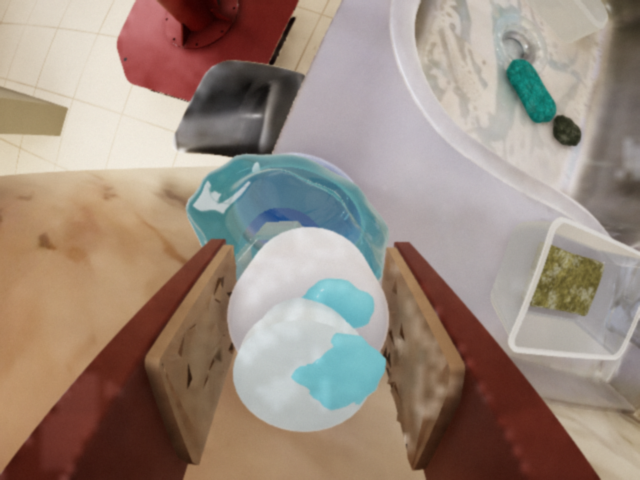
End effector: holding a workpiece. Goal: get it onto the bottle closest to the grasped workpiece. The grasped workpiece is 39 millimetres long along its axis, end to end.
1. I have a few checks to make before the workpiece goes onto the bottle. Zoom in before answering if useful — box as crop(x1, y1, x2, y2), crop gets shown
crop(190, 190, 460, 460)
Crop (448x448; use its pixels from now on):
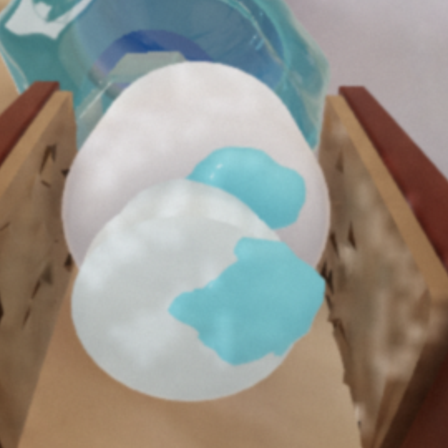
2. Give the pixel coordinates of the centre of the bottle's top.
[142, 147]
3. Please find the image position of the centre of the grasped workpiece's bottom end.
[198, 166]
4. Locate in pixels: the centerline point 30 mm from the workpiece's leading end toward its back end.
[193, 268]
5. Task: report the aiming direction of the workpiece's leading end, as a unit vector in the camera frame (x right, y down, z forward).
[-0.02, -0.18, 0.98]
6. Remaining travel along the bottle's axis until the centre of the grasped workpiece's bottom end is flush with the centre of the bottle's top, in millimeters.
7 mm
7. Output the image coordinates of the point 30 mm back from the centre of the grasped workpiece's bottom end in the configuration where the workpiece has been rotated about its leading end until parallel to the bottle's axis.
[190, 279]
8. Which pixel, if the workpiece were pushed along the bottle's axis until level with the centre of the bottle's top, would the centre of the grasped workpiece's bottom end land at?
[199, 150]
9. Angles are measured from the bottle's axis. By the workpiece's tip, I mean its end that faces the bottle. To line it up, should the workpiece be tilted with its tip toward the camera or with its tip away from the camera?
Tilt it 2° with its tip toward the camera.
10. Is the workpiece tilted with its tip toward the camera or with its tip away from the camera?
It's tilted 2° with its tip away from the camera.
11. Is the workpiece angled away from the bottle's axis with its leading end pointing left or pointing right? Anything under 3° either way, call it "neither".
neither
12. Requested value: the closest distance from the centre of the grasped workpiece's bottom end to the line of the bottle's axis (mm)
9 mm
